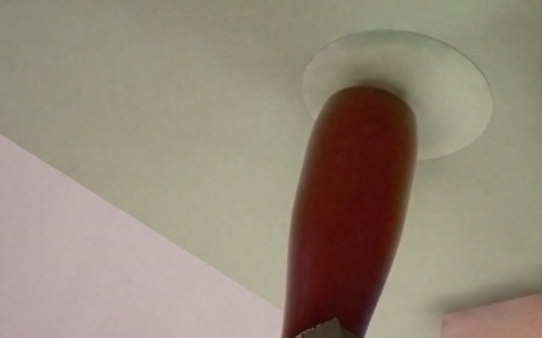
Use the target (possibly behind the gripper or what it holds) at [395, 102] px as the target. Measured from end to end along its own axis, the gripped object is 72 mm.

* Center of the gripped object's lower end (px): [370, 116]
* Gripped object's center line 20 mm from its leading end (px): [350, 208]
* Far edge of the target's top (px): [384, 158]
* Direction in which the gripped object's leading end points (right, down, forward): [0.18, -0.74, 0.65]
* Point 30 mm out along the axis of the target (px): [370, 247]
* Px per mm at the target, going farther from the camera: 3.7
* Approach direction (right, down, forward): [0.17, -0.76, 0.63]
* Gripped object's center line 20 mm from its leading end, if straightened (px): [351, 210]
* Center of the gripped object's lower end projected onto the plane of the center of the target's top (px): [372, 103]
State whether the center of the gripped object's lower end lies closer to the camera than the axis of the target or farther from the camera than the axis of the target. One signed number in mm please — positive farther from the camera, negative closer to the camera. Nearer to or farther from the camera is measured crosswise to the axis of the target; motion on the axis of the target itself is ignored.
+1
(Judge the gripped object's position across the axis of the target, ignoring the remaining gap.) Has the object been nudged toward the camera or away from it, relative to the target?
Away from it
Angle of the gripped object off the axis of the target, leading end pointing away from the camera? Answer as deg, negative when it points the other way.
+1
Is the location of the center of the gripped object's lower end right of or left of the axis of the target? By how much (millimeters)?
4 mm left
